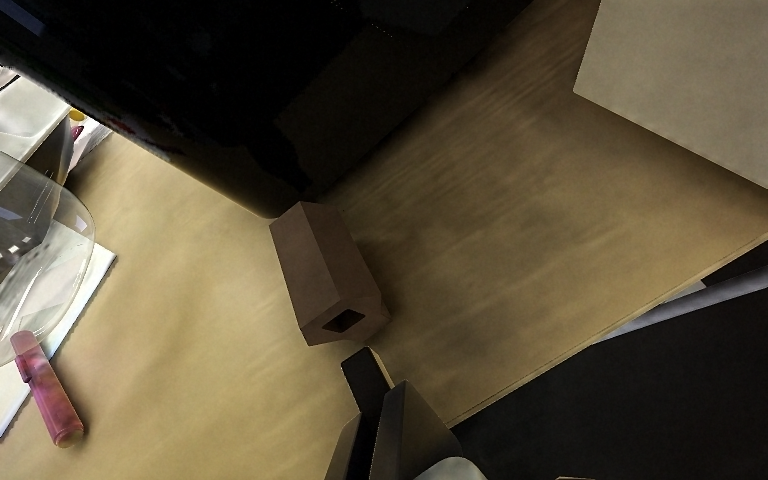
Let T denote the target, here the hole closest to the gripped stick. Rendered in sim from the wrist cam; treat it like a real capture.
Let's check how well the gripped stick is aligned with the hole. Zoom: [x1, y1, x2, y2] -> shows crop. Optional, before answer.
[280, 250, 450, 420]
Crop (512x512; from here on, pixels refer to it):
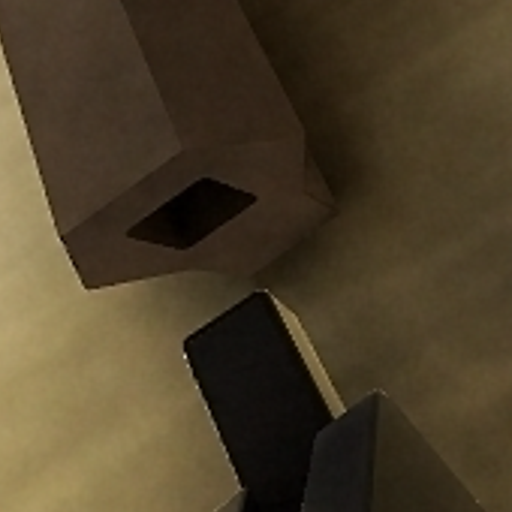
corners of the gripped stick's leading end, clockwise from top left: (174, 340), (262, 281), (294, 309), (215, 363)

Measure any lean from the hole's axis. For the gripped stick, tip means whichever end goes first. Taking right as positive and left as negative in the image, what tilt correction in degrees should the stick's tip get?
3°
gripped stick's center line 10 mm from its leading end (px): (284, 421)
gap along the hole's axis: 12 mm
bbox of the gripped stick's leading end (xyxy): [174, 281, 294, 363]
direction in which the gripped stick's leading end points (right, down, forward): [-0.48, -0.64, 0.60]
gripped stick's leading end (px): (237, 324)
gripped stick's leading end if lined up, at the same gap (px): (237, 323)

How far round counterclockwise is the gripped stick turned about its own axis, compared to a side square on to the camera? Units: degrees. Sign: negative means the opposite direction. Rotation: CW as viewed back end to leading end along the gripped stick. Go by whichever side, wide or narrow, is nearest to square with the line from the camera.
+11
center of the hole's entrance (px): (194, 215)
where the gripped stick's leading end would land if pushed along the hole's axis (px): (194, 216)

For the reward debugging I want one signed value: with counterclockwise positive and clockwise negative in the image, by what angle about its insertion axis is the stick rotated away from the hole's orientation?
-13°

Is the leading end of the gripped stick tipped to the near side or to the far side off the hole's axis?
far side

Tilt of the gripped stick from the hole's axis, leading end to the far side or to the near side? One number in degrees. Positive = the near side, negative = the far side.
-4
